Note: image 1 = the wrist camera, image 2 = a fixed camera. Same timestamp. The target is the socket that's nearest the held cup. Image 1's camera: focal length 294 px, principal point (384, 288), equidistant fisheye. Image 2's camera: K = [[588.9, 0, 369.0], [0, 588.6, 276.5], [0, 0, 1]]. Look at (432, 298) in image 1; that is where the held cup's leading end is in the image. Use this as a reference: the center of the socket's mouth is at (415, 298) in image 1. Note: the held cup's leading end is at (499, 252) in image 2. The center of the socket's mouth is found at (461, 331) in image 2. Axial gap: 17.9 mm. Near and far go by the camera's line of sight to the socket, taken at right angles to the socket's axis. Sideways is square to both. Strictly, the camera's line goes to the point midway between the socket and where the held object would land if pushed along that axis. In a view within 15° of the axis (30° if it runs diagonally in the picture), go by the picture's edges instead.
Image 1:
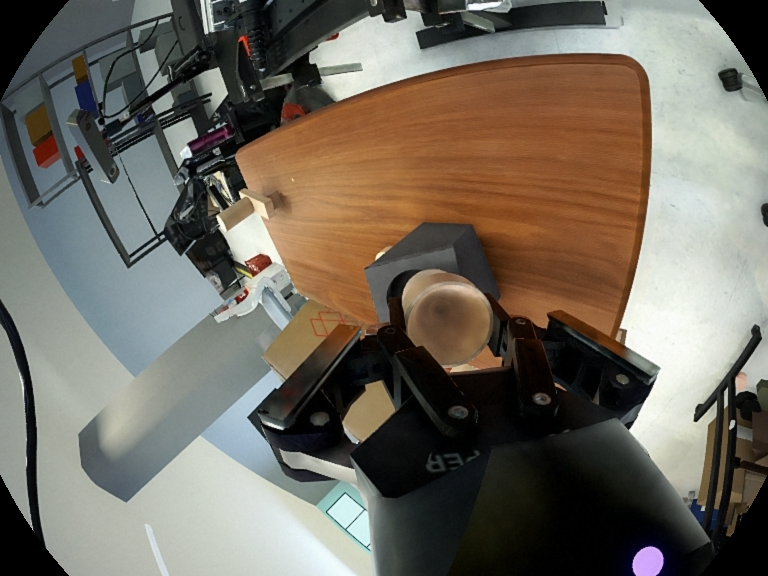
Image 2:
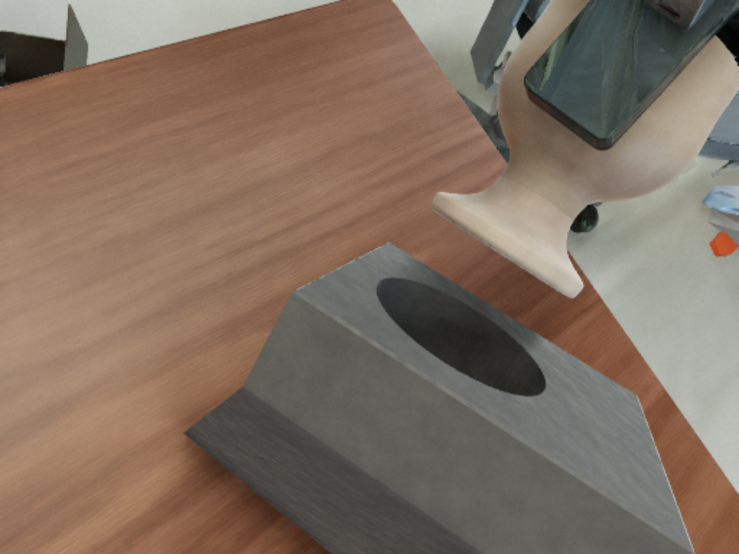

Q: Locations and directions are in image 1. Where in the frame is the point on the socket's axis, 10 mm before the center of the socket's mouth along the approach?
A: (414, 302)
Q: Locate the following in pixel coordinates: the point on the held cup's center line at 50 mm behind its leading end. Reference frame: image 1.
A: (446, 321)
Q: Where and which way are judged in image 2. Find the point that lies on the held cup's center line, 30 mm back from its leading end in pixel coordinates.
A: (571, 147)
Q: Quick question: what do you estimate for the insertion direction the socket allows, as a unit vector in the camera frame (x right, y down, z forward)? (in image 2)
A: [-0.47, 0.83, 0.31]
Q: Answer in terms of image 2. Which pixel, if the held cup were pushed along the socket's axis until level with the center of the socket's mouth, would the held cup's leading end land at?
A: (461, 312)
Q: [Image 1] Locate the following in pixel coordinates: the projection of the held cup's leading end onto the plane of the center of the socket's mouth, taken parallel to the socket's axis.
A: (432, 292)
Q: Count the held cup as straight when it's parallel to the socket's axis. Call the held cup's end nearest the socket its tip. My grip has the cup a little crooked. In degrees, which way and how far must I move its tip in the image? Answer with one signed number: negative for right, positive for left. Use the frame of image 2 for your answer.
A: -2°
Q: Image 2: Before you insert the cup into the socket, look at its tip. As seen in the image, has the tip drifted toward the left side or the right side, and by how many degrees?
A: The left side, 2 degrees
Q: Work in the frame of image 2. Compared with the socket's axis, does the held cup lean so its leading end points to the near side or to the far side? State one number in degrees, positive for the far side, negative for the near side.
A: -10
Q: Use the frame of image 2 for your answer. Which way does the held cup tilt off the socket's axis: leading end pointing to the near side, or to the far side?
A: near side
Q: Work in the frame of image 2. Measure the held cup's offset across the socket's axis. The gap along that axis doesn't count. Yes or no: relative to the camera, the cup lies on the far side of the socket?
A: Yes
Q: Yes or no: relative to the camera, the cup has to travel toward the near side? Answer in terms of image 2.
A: Yes
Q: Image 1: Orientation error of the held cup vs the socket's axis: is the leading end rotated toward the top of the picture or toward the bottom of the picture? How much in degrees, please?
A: down, 1 deg
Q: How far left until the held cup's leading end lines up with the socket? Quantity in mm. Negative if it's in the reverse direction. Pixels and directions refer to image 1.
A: 12.4
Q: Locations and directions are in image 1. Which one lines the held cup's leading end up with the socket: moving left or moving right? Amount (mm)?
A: left, 12.4 mm
